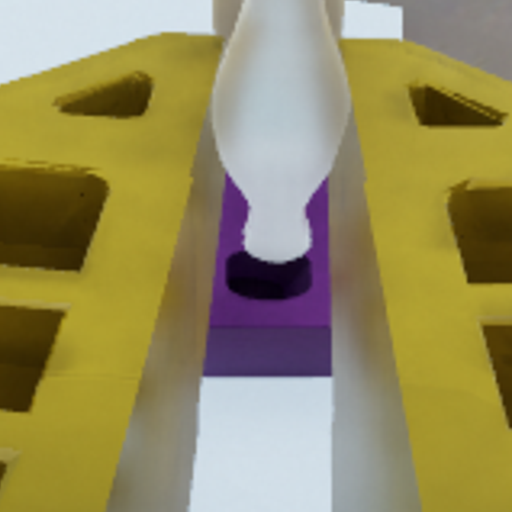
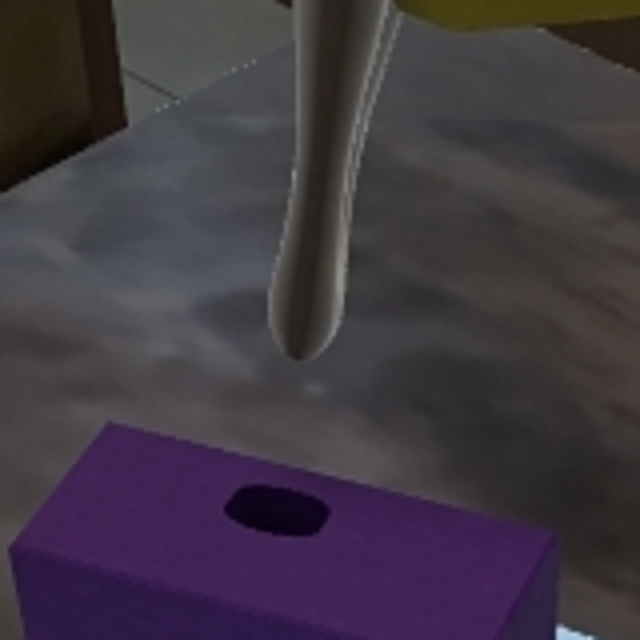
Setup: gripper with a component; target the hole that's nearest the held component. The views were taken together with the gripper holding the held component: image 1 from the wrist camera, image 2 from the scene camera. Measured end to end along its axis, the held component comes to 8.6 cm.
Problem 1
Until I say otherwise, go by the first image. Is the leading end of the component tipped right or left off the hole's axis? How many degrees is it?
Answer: 11 degrees right

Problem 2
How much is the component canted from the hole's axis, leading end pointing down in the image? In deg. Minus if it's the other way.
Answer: -1

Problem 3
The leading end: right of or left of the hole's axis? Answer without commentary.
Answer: left

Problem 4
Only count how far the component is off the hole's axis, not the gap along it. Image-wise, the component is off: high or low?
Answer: Low

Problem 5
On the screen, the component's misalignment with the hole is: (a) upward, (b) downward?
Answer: (b) downward
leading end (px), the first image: [277, 250]
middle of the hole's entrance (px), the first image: [268, 273]
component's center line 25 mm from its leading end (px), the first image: [277, 179]
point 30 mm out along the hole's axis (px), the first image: [330, 198]
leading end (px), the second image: [298, 351]
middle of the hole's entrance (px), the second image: [277, 510]
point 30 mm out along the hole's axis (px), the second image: [253, 229]
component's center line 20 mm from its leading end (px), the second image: [327, 158]
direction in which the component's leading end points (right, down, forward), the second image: [-0.14, 0.65, 0.75]
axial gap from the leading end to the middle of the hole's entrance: 17.2 mm
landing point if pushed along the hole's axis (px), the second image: [310, 505]
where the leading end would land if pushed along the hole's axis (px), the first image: [247, 288]
